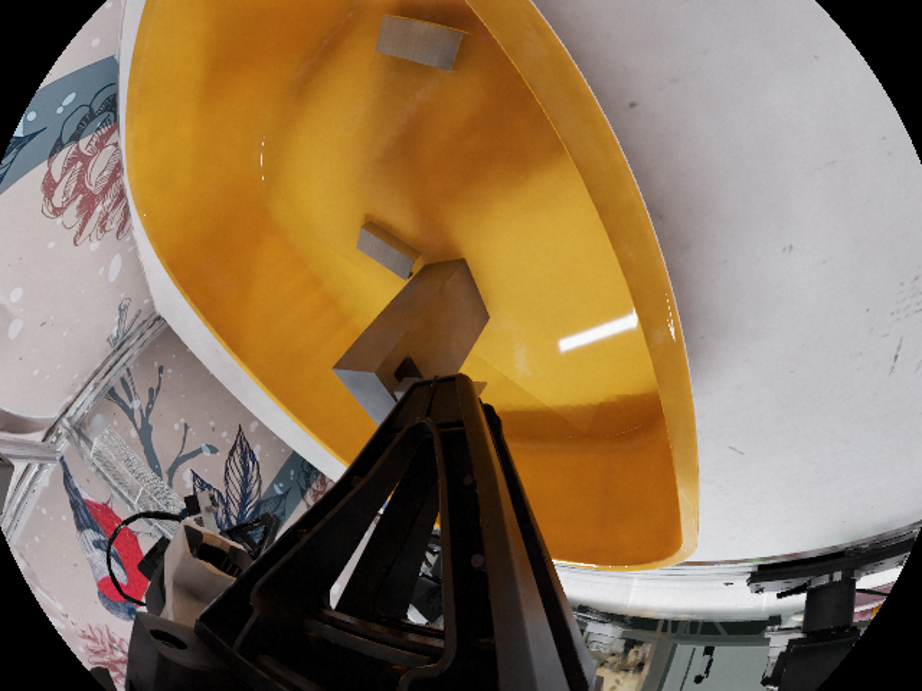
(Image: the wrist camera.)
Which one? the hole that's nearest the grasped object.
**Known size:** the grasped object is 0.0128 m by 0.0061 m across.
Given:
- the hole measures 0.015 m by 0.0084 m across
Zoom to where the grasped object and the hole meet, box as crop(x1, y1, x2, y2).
crop(350, 310, 520, 480)
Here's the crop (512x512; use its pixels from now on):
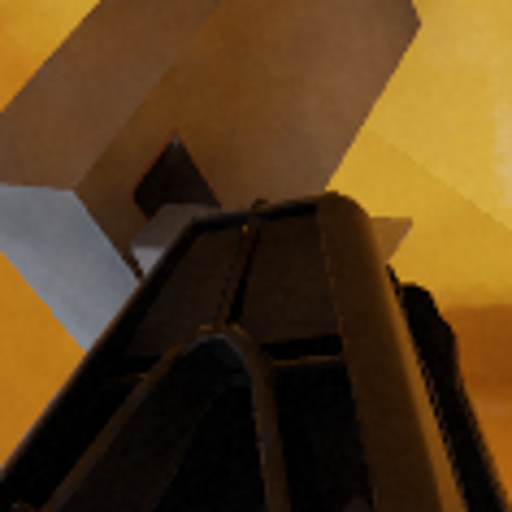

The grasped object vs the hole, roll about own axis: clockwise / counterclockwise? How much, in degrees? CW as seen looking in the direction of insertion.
clockwise, 8 deg

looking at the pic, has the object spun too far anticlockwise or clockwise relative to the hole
clockwise

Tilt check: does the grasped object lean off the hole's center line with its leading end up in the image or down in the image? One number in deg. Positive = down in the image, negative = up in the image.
1

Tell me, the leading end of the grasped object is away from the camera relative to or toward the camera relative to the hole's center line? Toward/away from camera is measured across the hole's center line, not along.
toward

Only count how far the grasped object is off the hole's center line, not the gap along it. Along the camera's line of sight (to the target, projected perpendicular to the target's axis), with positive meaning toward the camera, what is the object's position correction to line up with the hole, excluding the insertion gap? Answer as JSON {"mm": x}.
{"mm": -3}

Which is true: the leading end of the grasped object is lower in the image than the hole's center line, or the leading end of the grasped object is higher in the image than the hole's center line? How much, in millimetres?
lower, 6 mm

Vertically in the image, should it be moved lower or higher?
Higher
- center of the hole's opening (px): (189, 217)
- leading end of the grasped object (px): (173, 275)
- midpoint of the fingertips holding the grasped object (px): (311, 274)
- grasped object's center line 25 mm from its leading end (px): (404, 301)
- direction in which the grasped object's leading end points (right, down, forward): [-0.84, 0.01, 0.54]
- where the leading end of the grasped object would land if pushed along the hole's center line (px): (164, 273)
